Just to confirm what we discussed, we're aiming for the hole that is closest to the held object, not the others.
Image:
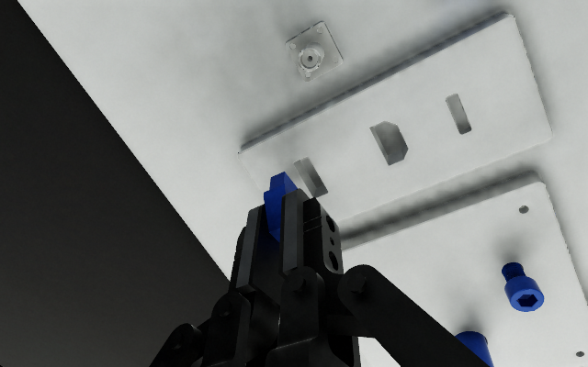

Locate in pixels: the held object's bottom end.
(289, 188)
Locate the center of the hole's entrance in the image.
(310, 178)
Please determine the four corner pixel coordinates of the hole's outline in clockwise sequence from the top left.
(292, 163), (307, 156), (328, 192), (313, 198)
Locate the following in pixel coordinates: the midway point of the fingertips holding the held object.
(287, 226)
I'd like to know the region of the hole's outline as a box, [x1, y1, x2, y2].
[292, 156, 328, 198]
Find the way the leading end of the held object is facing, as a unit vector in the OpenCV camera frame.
[0.03, -0.67, 0.74]
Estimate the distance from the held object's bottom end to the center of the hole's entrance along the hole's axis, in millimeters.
10.2
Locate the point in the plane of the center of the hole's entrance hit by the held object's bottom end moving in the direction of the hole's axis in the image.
(293, 178)
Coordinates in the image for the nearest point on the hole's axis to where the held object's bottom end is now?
(307, 188)
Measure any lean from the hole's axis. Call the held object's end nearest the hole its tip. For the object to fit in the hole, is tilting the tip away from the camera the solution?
Yes
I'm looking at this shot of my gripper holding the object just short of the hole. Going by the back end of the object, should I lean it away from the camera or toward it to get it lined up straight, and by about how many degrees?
Toward the camera, 12°
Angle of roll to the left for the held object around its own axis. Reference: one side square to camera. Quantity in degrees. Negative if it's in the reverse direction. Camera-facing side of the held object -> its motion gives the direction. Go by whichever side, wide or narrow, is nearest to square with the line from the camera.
33
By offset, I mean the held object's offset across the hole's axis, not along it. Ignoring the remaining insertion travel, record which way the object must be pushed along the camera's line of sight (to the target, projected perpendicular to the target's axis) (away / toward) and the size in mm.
Toward, 2.8 mm
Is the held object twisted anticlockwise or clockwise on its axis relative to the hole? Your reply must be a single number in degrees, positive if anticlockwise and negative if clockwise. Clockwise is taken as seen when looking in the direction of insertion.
-1
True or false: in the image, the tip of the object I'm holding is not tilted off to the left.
False
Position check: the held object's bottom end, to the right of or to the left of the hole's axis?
Left
